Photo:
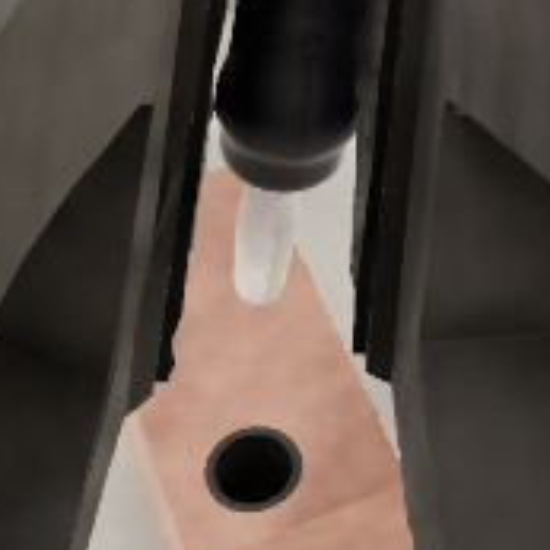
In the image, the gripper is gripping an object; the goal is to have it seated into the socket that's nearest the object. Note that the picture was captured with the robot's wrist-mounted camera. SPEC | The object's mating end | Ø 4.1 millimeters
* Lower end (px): (258, 290)
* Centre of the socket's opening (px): (253, 468)
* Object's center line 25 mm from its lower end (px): (285, 33)
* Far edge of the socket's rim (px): (248, 435)
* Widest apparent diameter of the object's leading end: 52 px
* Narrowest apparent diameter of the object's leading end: 41 px
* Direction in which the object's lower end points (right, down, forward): [-0.15, 0.76, 0.64]
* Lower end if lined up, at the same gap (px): (222, 295)
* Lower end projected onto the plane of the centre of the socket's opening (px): (286, 464)
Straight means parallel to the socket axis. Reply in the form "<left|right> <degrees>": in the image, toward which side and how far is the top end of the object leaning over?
right 9
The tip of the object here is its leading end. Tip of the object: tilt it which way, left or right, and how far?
9° to the right
